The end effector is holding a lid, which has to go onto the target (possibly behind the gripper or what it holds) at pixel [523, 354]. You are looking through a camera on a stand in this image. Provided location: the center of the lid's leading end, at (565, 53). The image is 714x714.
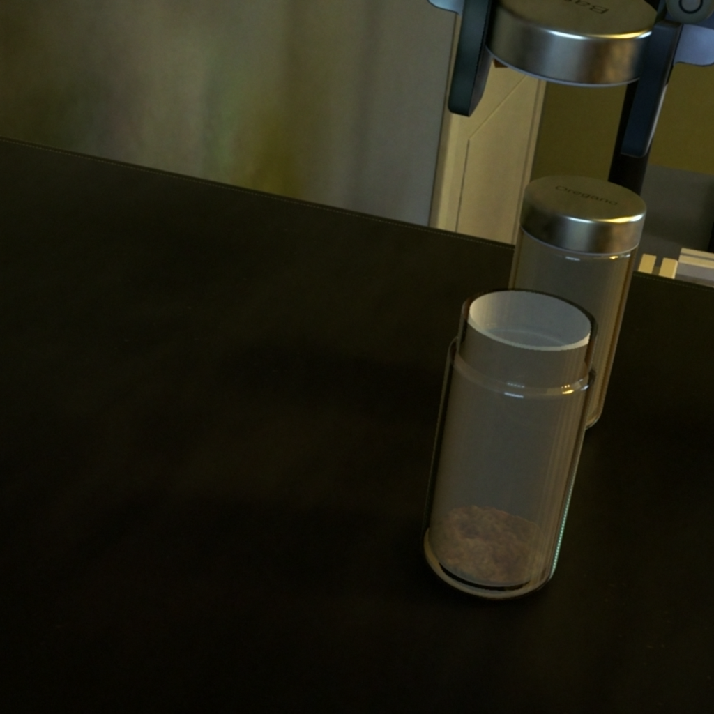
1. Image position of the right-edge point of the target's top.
(596, 367)

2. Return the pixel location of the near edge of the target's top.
(517, 389)

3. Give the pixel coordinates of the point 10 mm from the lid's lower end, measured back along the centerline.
(573, 17)

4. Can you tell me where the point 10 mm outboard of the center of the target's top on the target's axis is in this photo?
(528, 324)

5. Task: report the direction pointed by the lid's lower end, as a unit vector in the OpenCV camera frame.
[-0.10, 0.81, 0.58]

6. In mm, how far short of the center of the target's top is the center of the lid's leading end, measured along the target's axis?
86.2 mm

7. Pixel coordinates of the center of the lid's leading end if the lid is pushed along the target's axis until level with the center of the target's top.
(515, 338)

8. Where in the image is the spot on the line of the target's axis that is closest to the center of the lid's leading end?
(576, 64)

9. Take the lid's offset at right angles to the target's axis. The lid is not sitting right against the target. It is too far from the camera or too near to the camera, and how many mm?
Too far from the camera, by 9.6 mm.

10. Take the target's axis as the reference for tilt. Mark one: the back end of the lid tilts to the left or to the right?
right

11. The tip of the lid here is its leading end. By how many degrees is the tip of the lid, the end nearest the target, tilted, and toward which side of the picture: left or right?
2° to the left

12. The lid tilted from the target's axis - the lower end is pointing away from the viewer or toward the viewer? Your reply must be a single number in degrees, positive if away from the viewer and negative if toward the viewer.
6

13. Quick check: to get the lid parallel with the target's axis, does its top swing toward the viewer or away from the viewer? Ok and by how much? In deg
Away, 6°

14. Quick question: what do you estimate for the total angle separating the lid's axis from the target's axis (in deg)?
7°
